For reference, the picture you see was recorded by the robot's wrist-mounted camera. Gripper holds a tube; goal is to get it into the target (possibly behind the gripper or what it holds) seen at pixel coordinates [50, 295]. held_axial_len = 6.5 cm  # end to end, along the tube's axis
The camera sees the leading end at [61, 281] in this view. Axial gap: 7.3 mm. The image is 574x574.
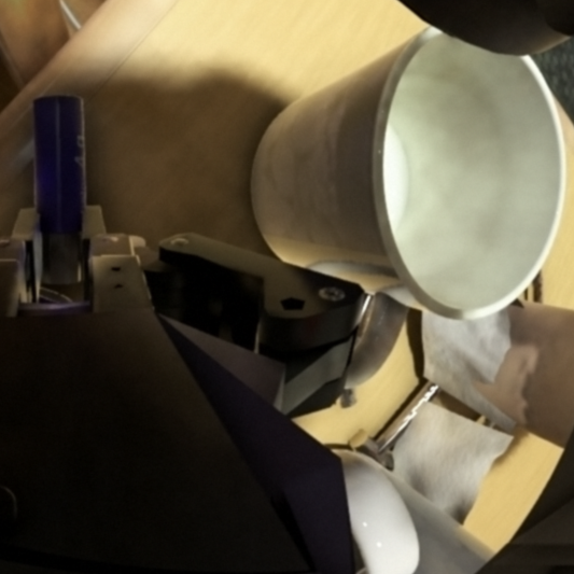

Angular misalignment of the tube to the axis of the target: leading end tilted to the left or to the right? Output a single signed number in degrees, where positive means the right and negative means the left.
20.8

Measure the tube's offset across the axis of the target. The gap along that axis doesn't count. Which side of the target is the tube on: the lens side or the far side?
the lens side

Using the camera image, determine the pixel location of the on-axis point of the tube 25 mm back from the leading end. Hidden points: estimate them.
[60, 211]

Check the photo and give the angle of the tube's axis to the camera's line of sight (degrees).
80.4

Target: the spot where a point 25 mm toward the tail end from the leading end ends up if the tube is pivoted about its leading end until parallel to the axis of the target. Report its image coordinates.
[86, 215]

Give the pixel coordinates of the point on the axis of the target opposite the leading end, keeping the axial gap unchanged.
[57, 277]

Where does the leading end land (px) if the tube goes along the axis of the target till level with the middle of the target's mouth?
[54, 299]
